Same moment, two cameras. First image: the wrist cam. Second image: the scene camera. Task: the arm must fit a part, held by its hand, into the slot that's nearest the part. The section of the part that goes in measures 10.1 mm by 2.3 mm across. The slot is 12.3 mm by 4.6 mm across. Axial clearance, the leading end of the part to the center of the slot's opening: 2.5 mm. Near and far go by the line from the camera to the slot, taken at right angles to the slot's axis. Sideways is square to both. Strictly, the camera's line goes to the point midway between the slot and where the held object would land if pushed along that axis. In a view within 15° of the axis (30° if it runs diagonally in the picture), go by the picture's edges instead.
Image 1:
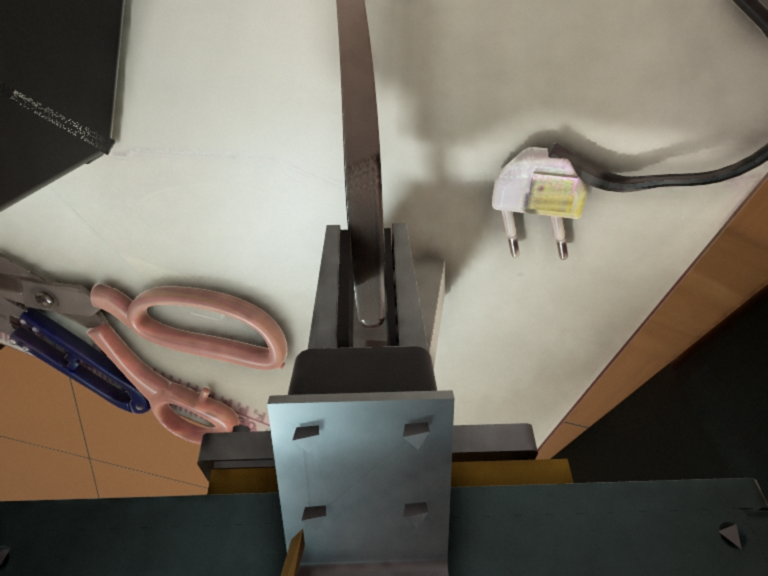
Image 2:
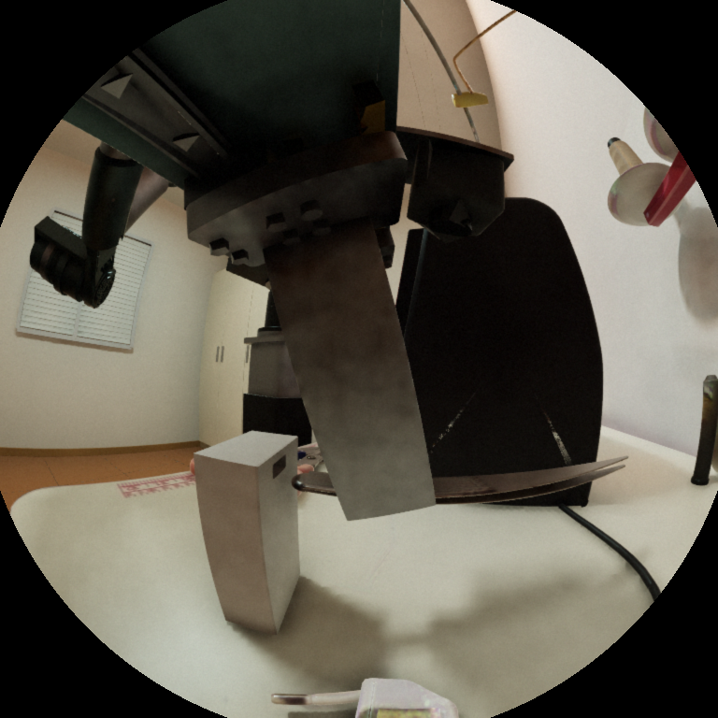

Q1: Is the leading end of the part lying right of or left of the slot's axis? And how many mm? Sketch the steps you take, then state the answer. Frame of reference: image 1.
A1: Leading end at (372, 329), slot at (381, 345)
Gap along the axis ≈ 2.5 mm
Pushed straight in, it lands at (372, 334)
Its miss has a component of 8.4 px left
Scale that way ≈ 2.91 px/mm
Offset = 8.4 / 2.91 = 2.9 mm
=> left, 2.9 mm
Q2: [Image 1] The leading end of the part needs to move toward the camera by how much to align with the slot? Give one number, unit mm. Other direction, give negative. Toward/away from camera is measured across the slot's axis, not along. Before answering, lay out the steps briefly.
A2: Image 1: leading end at (372, 329), slot at (381, 345)
Image 2: leading end at (291, 479), slot at (279, 466)
Let g be the gap along the axis, d the offset away from image 1's camera, and s the offset to the right in image 1
s ≈ -2.9 mm
In image 1 it looks 5.8 mm out along the axis: 0.78 g + 0.62 d + 0.01 s = 5.8
In image 2 it looks 3.5 mm across the axis (down is positive): 0.84 d + 0.55 s = 3.5
Solving: g = 2.7 mm, d = 6.1 mm
=> 6.1
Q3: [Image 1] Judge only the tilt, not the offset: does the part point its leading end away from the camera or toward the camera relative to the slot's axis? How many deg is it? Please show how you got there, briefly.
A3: Leading end at (372, 329)
50 mm back along its center line: (361, 192)
If it were straight, that would be at (360, 194)
The difference has a component of 1.5 px away from the camera
At about 1.32 px/mm, that's 1.5 / 1.32 = 1.1 mm
Its rear end leans asin(1.1 / 50) = 1° that way, so its leading end points toward the camera
=> toward, 1°
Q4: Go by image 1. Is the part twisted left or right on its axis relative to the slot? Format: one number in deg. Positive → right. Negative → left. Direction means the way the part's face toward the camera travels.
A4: 12
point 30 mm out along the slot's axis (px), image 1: (376, 269)
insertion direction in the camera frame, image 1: [0.06, 0.84, 0.54]
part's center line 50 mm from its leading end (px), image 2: (452, 489)
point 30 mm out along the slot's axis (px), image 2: (383, 475)
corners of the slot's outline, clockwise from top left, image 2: (272, 465), (285, 453), (285, 467), (272, 480)
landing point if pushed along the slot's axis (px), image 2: (284, 478)
